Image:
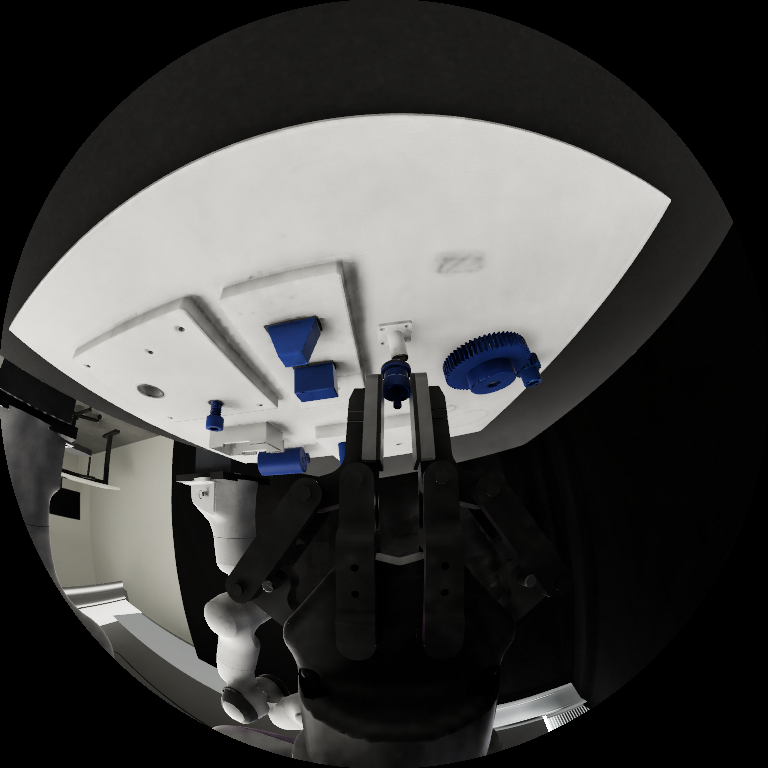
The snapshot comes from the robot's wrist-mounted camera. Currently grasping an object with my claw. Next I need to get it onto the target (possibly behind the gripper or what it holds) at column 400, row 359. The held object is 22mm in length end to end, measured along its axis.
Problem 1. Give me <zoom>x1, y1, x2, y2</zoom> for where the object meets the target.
<zoom>340, 320, 440, 420</zoom>
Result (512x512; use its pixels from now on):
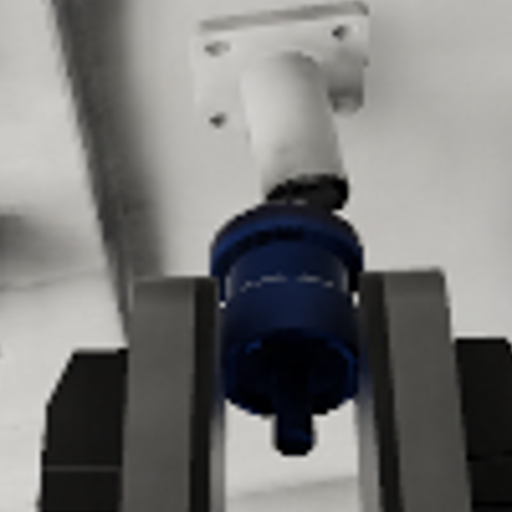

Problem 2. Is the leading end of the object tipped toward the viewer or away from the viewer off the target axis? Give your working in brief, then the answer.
If it were straight, the object would be seen about 62° from end-on
It's seen about 48° from end-on
Its tail end leans 62 - 48 = 14° toward the viewer, so its leading end points away from the viewer
Final answer: away

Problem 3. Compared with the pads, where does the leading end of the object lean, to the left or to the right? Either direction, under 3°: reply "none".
none

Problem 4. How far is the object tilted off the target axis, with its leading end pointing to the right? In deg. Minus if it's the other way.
6

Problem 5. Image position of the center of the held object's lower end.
(285, 251)

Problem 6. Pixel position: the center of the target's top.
(308, 203)

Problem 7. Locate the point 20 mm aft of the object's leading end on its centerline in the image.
(293, 428)

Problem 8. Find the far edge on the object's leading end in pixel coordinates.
(294, 300)

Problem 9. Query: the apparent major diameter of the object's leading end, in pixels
154 px

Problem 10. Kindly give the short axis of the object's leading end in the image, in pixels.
102 px

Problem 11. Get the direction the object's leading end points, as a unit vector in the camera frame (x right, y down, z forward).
[-0.01, -0.78, 0.62]

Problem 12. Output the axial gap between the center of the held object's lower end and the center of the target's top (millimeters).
4.5 mm

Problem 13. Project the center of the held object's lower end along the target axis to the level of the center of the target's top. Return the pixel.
(277, 210)

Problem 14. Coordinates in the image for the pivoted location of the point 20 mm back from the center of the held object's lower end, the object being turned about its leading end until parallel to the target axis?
(323, 450)
